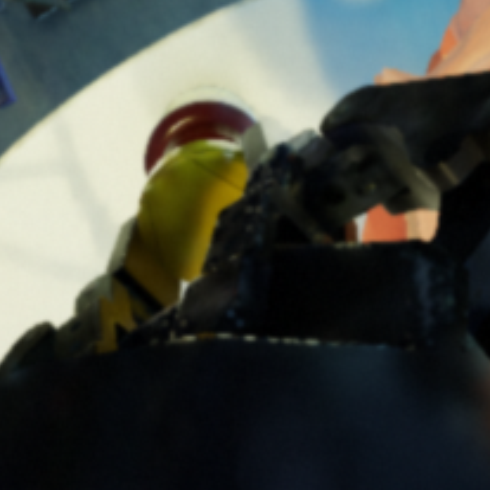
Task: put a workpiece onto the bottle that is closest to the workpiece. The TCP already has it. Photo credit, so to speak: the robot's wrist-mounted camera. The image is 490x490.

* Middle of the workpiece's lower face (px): (210, 204)
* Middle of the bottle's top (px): (208, 179)
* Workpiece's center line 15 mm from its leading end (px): (212, 223)
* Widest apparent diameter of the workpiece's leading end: 136 px
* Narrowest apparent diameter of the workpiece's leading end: 123 px
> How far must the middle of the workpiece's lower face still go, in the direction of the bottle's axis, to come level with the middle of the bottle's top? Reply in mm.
Can't tell exactly when looking along the axis: probably 20 to 42 mm. A look from the side would help.
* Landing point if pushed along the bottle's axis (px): (210, 180)
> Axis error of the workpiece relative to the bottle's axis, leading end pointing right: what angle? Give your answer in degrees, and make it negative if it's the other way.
-2
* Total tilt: 6°
